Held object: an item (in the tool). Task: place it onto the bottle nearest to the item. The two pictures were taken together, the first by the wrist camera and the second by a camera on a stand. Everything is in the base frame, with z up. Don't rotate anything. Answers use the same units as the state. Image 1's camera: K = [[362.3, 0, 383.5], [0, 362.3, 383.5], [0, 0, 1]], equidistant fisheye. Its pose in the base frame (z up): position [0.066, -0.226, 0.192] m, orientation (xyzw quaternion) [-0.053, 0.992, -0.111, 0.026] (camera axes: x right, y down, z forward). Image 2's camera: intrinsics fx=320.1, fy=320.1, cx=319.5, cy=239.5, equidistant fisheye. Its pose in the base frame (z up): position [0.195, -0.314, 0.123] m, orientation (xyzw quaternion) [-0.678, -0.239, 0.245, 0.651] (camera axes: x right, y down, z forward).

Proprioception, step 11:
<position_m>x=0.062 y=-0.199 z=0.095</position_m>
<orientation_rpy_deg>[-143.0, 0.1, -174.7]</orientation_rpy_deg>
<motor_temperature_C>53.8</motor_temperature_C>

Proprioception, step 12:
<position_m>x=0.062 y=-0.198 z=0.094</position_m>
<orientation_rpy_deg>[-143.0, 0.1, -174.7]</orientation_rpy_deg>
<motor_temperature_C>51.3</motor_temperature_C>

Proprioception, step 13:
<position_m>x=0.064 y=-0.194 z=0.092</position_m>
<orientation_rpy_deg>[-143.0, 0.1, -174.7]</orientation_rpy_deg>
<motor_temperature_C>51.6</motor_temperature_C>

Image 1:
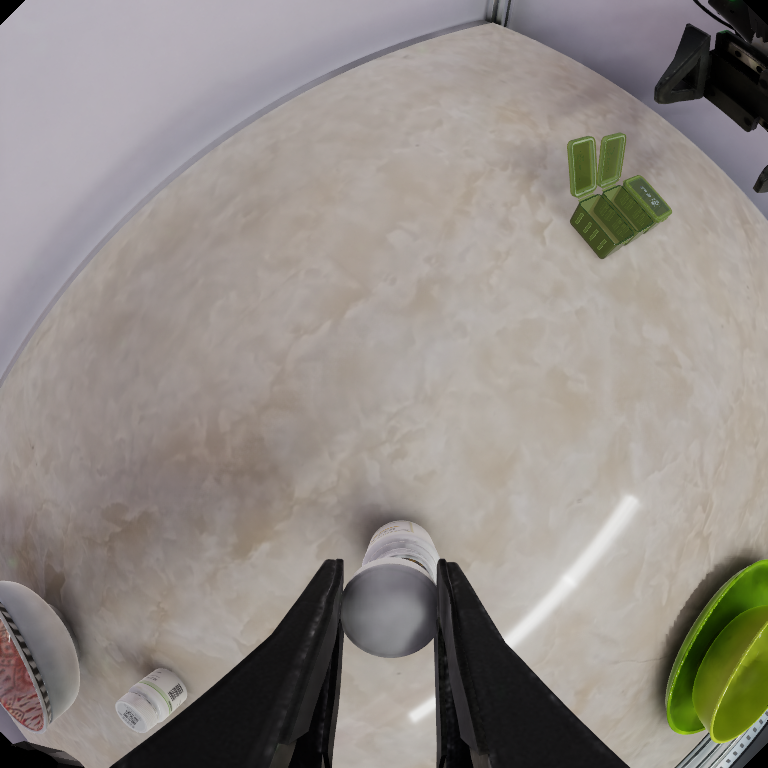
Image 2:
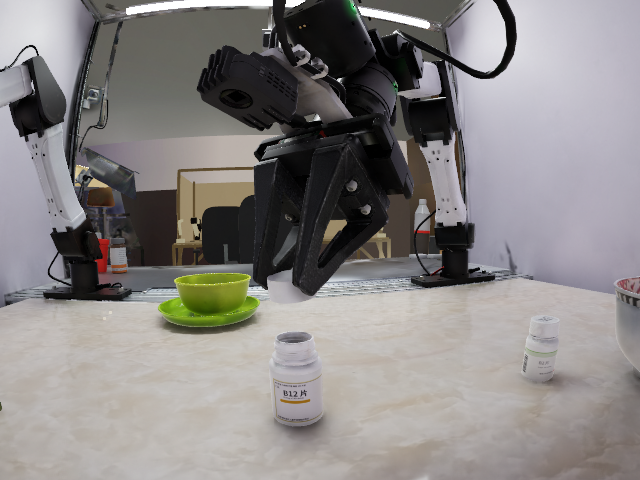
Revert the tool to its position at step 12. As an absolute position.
x=0.062 y=-0.198 z=0.094

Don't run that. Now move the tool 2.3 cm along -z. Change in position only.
x=0.000 y=0.000 z=-0.023
